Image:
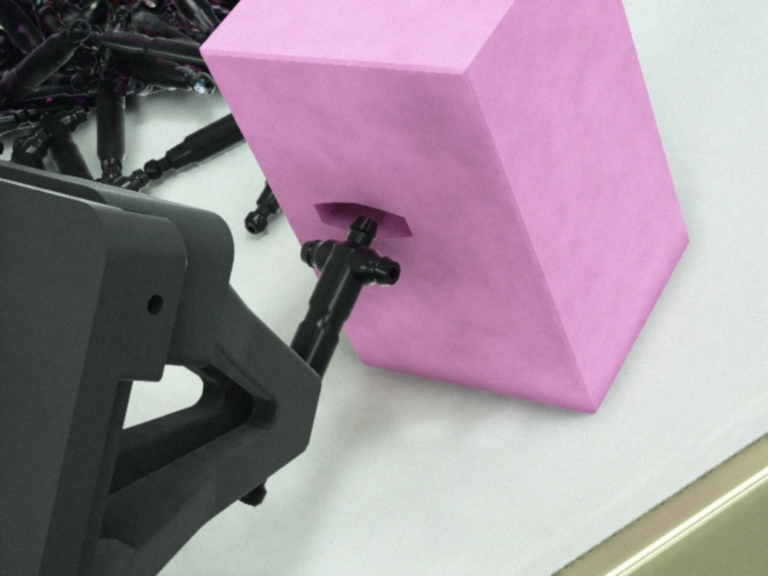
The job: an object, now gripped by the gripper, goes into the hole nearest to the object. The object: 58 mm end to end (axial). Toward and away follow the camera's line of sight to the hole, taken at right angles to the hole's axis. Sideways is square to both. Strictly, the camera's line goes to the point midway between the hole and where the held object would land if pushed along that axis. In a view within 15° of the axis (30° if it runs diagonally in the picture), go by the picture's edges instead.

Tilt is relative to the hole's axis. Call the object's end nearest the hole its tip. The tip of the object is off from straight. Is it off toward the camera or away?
toward

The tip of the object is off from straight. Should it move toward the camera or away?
away

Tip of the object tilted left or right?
Left

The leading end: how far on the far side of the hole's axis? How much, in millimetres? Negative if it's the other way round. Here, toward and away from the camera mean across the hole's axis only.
-4.1

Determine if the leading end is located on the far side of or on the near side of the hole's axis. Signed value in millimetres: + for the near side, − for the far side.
4.1

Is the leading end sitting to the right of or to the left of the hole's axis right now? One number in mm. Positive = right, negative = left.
0.9

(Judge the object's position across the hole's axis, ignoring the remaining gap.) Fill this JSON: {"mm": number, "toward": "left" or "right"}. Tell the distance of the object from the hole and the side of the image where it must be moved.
{"mm": 0.9, "toward": "left"}
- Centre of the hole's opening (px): [362, 220]
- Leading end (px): [367, 220]
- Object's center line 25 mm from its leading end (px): [315, 339]
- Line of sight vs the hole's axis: 58°
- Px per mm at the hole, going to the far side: 2.7
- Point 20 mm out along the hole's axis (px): [310, 293]
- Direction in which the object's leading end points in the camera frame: [0.38, -0.90, 0.20]
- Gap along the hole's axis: 2.1 mm
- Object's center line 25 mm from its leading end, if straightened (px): [300, 315]
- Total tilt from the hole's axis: 21°
